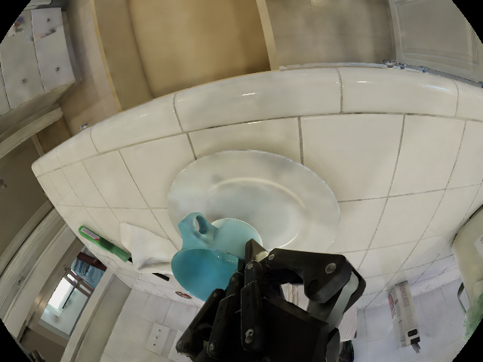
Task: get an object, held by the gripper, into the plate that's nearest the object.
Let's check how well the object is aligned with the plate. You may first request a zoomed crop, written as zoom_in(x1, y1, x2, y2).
zoom_in(110, 80, 390, 360)
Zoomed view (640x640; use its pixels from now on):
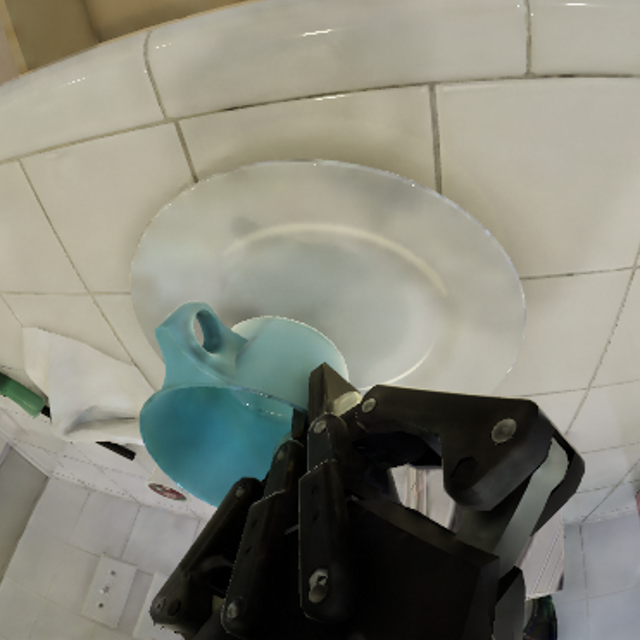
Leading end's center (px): (282,367)
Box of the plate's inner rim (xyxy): [136, 175, 512, 438]
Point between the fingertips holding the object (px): (327,386)
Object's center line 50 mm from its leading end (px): (255,439)
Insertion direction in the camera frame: [0.17, -0.57, 0.80]
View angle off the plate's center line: 51 deg
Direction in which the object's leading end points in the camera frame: [0.21, -0.40, 0.89]
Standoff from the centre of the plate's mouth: 11.4 mm
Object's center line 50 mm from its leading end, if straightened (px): (261,451)
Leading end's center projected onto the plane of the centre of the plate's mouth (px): (287,350)
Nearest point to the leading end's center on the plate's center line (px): (314,363)

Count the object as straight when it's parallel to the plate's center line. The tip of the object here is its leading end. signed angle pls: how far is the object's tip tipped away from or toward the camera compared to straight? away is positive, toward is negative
+11°

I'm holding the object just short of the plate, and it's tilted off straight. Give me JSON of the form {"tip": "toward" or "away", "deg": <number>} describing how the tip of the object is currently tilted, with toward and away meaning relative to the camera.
{"tip": "away", "deg": 11}

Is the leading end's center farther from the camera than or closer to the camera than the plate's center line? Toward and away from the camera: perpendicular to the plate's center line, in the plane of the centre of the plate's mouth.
Farther

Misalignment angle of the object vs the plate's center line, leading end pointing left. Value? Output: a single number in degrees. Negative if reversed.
-4

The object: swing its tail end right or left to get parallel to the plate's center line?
Right
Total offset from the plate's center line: 17.6 mm
